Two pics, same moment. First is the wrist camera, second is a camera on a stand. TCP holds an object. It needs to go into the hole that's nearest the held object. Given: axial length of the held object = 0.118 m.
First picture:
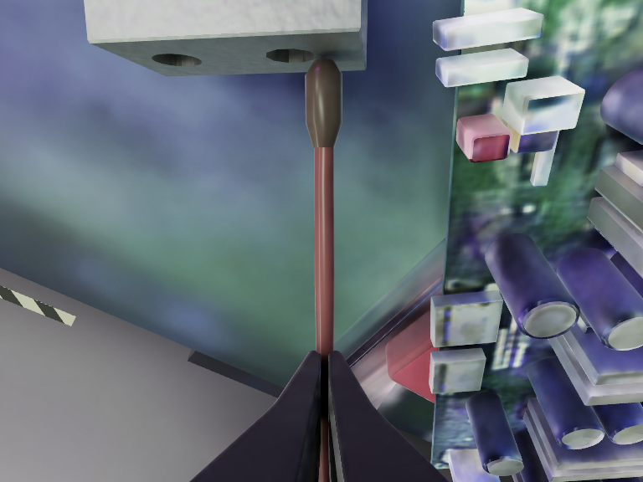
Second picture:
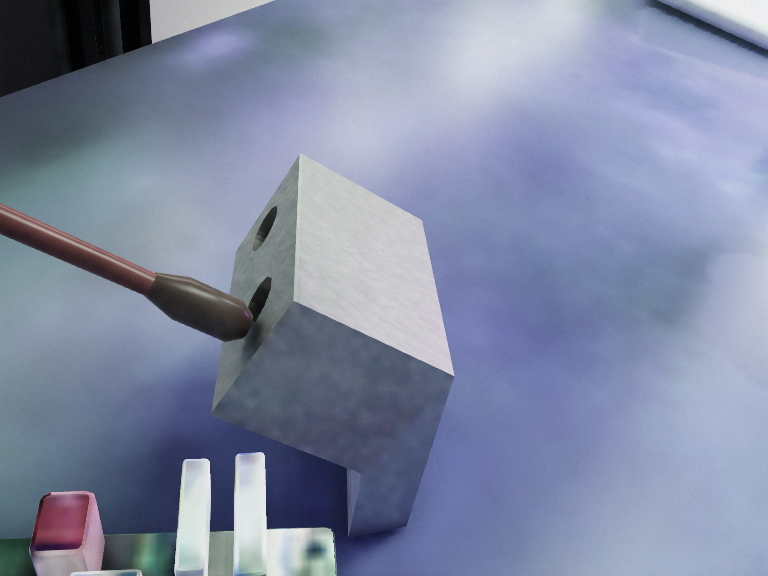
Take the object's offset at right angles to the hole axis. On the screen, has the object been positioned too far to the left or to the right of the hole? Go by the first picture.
It has been positioned too far to the right.

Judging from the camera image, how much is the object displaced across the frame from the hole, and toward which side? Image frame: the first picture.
7.7 mm toward the right

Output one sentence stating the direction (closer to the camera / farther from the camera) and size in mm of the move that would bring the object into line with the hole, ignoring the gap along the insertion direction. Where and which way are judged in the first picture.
Move it 0.6 mm farther from the camera.

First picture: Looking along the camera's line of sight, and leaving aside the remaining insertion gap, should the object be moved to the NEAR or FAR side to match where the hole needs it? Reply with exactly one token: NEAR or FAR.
FAR

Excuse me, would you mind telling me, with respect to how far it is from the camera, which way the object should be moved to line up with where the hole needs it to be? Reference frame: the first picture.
Farther from the camera
